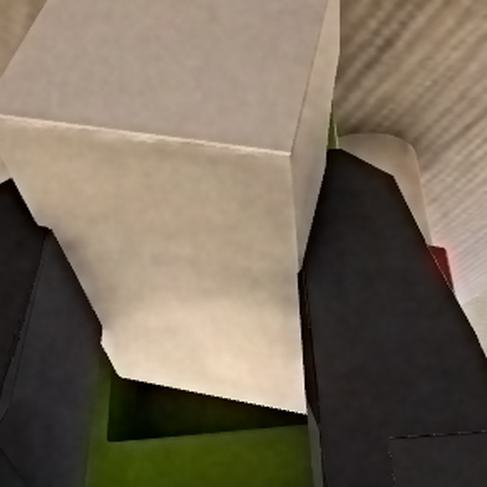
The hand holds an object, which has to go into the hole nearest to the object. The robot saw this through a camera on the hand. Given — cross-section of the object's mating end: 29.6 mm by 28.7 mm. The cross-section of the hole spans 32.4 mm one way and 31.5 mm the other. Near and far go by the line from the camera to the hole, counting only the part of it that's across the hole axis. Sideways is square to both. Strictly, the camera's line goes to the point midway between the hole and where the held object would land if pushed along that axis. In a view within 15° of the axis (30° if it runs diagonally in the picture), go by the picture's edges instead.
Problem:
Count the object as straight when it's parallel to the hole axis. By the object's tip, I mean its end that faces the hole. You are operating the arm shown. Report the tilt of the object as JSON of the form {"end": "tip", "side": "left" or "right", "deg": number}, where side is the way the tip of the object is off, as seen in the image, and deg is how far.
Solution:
{"end": "tip", "side": "left", "deg": 7}

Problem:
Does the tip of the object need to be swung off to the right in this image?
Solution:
Yes.

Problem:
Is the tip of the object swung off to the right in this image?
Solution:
No.

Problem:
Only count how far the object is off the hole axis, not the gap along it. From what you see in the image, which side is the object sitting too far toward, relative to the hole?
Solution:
The right

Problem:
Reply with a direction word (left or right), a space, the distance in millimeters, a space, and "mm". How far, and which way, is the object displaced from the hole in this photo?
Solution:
right 5.2 mm

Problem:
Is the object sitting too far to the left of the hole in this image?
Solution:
No

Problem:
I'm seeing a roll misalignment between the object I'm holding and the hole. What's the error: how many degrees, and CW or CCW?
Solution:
15° CW

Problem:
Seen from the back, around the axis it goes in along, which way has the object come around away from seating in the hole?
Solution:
Clockwise

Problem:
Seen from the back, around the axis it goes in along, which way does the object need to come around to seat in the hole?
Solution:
Counterclockwise

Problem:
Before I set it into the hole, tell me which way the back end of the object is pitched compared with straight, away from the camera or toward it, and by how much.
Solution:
Away from the camera by 3°

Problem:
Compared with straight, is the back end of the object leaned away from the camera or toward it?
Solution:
Away from the camera

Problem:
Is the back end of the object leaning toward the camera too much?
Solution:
No

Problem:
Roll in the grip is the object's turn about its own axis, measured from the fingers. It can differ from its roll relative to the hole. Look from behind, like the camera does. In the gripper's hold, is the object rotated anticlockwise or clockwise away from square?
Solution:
It's rotated clockwise by 15 degrees.

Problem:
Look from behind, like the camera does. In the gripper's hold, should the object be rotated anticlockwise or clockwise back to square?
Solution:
It should be rotated anticlockwise by 15 degrees.

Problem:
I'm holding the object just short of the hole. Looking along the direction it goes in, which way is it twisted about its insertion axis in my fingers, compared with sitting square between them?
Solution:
Clockwise
